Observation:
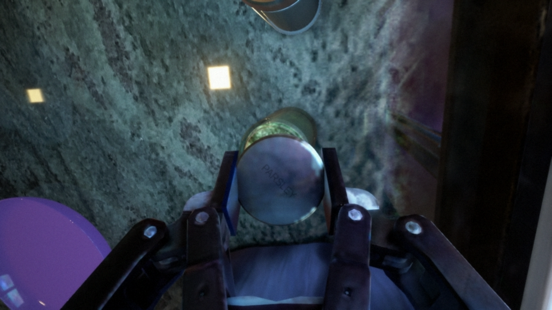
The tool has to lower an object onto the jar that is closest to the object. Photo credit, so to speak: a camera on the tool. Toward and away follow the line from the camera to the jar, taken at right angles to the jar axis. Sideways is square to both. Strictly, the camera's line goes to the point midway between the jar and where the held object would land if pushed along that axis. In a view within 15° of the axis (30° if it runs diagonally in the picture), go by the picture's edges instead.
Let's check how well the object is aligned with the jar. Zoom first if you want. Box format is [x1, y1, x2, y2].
[180, 80, 340, 240]
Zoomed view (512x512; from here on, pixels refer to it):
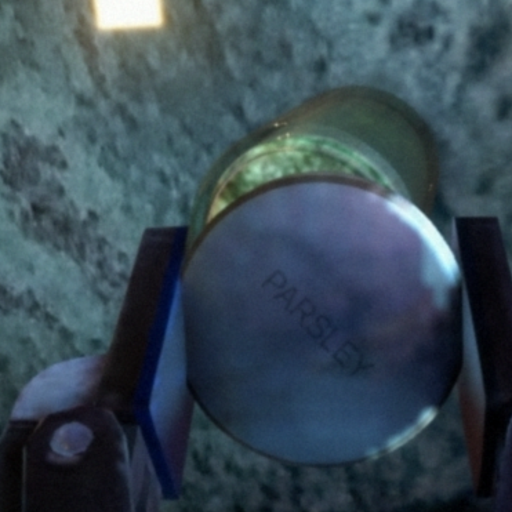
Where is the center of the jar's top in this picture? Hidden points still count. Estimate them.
(295, 251)
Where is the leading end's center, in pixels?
(321, 308)
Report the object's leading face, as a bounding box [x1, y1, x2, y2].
[185, 171, 459, 441]
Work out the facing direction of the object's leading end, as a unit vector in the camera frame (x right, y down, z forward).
[0.05, -0.11, 0.99]
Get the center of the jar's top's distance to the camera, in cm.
15.1 cm
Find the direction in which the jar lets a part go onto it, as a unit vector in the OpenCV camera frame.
[0.19, -0.27, 0.94]
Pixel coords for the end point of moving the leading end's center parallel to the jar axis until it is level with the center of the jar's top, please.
(334, 283)
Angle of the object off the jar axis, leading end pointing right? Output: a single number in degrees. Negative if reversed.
-2
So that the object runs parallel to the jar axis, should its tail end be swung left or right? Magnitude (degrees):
2 deg left
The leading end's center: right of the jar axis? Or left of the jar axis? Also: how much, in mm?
9 mm right
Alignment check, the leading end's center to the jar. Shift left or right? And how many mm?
9 mm left
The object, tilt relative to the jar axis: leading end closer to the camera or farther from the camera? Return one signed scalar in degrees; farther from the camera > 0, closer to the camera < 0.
12
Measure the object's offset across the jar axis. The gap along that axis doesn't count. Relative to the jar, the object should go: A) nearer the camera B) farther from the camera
A
